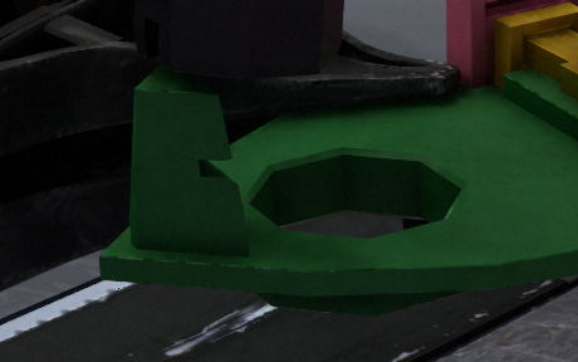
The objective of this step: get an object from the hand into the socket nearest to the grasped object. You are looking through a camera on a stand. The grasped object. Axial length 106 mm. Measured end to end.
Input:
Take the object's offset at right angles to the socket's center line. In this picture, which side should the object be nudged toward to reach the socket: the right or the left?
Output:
It should be nudged toward the right.
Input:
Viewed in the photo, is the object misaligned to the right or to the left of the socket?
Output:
Left
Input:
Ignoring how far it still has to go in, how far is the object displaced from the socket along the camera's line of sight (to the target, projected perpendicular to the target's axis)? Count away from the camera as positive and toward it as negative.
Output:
-13.3 mm
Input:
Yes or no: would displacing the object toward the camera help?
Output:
No
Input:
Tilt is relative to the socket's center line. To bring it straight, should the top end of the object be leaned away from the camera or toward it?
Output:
Lean it 9 degrees toward the camera.
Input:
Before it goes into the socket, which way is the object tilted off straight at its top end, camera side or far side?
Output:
Far side
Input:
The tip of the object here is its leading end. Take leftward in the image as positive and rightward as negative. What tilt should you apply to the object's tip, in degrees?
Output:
-6°
